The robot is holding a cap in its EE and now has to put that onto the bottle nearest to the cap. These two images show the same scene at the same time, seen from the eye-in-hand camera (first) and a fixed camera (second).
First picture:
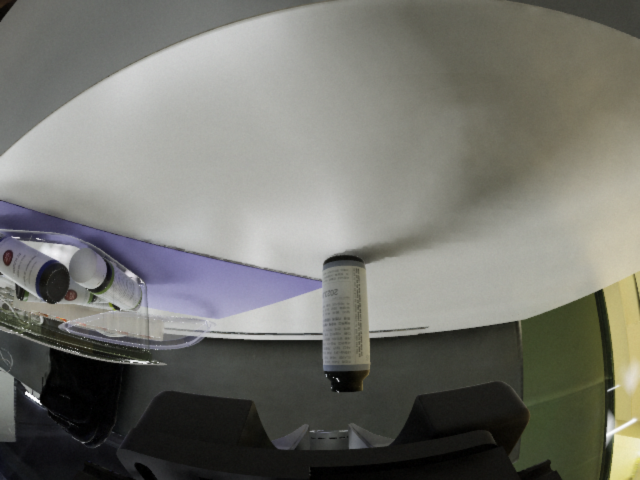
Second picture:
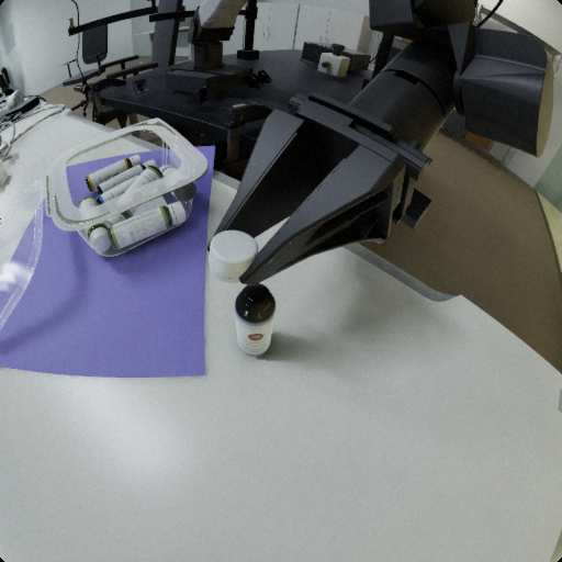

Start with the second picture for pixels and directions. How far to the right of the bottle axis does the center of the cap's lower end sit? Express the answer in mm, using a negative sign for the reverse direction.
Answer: -12.0
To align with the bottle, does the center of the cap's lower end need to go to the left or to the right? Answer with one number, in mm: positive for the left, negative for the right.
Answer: -12.0
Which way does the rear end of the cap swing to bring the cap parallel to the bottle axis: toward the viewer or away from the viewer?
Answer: toward
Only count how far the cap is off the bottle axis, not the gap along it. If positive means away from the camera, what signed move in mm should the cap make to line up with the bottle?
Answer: -1.6 mm
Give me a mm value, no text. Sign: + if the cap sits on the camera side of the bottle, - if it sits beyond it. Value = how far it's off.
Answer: -1.6
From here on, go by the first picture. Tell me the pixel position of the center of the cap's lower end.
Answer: [329, 431]
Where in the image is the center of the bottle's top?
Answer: [346, 390]
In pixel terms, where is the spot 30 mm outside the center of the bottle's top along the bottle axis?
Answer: [347, 445]
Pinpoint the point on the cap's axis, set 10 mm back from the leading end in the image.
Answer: [329, 448]
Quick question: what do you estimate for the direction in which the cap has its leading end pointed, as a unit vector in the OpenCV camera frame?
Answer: [-0.01, -0.83, 0.56]
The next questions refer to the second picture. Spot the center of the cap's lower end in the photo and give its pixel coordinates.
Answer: [231, 266]
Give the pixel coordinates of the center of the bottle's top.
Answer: [255, 295]
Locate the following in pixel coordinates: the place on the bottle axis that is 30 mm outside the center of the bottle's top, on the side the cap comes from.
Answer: [257, 260]
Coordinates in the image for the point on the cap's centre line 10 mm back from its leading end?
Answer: [233, 250]
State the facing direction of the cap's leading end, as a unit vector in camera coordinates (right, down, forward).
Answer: [-0.23, 0.65, 0.72]
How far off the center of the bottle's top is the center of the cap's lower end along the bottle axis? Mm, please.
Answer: 23.8 mm
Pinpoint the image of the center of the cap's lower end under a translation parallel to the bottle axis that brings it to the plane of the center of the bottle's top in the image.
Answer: [233, 293]
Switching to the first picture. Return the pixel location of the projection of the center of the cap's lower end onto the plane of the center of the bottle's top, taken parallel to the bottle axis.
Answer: [328, 389]
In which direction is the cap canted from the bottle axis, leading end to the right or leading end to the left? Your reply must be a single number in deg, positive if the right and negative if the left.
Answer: -1
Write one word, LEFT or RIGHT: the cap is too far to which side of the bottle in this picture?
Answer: LEFT
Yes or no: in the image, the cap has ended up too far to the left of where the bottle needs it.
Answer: Yes
